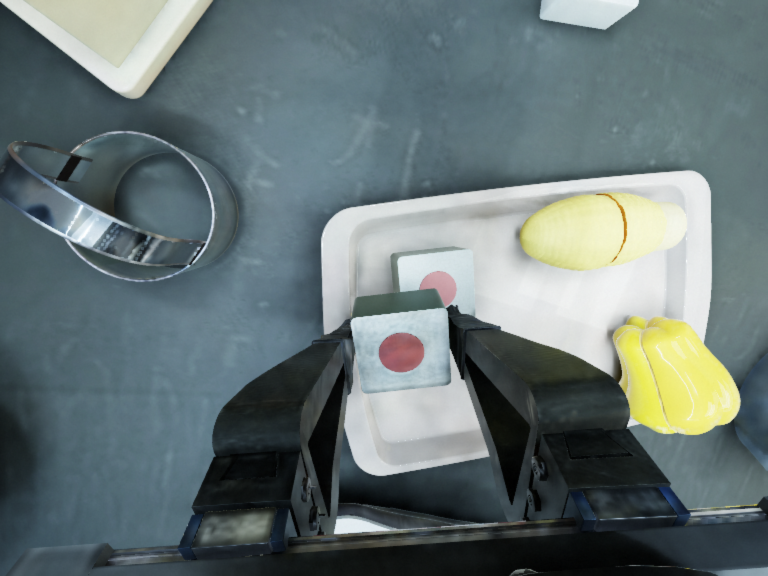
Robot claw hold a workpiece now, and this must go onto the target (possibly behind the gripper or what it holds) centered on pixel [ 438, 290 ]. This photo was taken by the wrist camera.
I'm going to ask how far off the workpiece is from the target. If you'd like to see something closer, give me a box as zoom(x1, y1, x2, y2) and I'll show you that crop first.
zoom(260, 220, 510, 470)
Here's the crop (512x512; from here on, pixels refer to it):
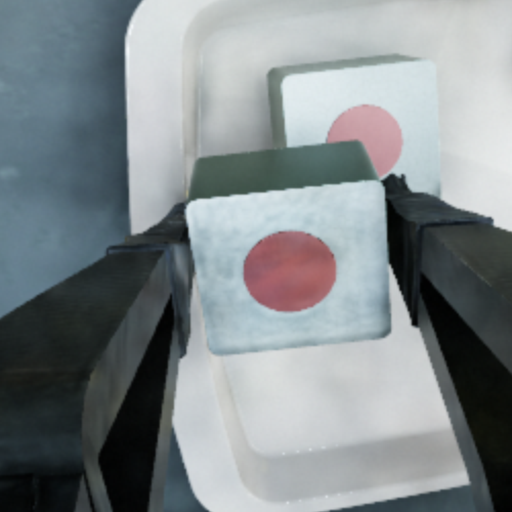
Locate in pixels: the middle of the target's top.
(365, 144)
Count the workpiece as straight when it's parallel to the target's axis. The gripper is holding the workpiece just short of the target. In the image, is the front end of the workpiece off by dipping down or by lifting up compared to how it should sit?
up
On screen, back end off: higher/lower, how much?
Lower, 10°
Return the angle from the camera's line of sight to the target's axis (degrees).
21°
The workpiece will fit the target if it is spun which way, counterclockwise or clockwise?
clockwise
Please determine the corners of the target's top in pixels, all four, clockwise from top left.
(280, 75), (437, 58), (443, 207), (293, 228)
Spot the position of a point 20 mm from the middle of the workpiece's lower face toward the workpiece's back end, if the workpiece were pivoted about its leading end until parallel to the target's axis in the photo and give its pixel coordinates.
(304, 251)
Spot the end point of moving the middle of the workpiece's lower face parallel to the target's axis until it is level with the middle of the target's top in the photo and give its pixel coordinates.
(281, 212)
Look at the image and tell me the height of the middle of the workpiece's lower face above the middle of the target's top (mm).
6 mm
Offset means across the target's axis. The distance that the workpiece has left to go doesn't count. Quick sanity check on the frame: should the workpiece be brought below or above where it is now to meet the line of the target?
Above
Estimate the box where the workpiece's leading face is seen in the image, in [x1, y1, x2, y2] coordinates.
[191, 137, 372, 296]
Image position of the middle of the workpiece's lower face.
(285, 220)
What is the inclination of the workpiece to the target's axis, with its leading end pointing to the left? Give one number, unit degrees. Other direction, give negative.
-7
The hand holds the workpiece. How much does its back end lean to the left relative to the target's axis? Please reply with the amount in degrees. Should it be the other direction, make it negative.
+7
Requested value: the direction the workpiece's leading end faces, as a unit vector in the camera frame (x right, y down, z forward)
[-0.02, -0.36, 0.93]
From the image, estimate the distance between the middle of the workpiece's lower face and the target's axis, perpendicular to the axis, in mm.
25 mm
